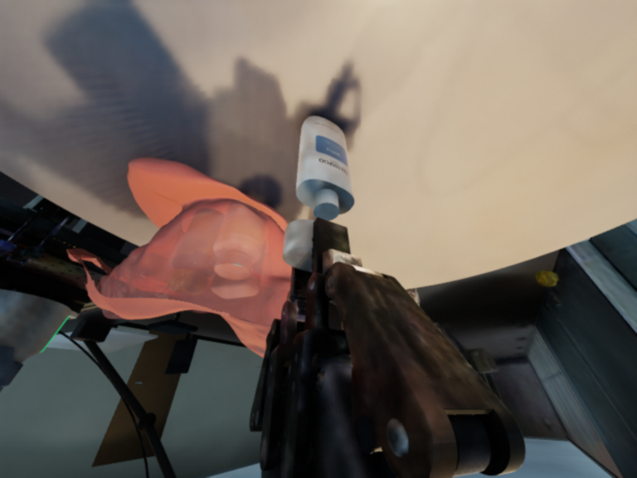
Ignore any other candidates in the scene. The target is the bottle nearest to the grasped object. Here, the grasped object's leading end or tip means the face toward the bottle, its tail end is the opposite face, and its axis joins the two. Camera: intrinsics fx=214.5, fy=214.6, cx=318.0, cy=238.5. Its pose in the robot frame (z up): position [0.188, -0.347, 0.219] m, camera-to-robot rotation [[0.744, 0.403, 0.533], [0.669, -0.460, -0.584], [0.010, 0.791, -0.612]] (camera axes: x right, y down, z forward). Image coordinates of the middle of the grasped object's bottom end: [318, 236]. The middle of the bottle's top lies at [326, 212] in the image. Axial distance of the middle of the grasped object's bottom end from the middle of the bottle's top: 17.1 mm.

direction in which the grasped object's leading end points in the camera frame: [-0.02, -0.79, 0.61]
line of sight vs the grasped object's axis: 52°
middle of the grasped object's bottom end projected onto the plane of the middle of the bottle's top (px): [317, 218]
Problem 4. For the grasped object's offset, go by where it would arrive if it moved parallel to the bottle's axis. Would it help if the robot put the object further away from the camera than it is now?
No
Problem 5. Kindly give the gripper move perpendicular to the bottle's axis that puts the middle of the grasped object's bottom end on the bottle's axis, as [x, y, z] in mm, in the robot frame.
[0.6, 8.3, 0.0]
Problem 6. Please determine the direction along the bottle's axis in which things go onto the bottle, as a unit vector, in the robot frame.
[0.00, 0.00, -1.00]
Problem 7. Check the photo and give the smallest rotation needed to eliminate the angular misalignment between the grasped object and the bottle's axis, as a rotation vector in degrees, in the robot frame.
[0, -1, 0]
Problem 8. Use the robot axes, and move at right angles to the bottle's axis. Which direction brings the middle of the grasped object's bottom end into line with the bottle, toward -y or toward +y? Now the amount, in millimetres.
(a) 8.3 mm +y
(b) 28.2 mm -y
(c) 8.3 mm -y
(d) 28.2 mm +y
a
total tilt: 1°
